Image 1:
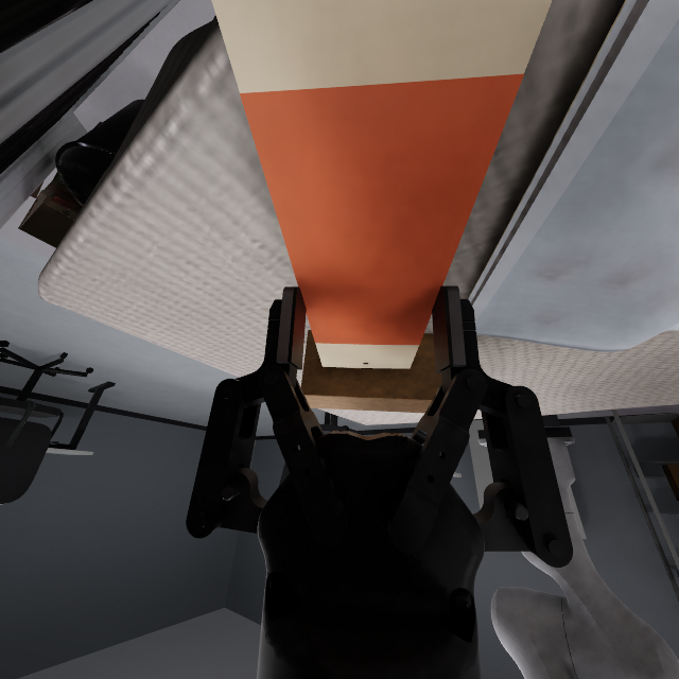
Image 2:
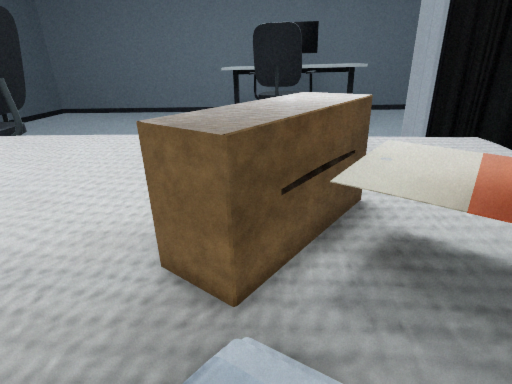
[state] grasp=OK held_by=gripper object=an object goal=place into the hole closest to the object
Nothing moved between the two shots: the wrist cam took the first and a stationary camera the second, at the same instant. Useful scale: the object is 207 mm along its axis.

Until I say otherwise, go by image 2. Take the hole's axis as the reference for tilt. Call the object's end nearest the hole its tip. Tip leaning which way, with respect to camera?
Toward the camera.

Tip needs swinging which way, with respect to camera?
Away from the camera.

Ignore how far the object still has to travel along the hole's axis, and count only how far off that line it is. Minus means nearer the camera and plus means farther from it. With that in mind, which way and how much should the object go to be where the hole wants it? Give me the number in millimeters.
+1.8 mm

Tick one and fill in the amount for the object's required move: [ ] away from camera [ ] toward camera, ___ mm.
Away from camera, 1.8 mm

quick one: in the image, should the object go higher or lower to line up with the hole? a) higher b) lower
b

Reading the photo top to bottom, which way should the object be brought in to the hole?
Toward the bottom
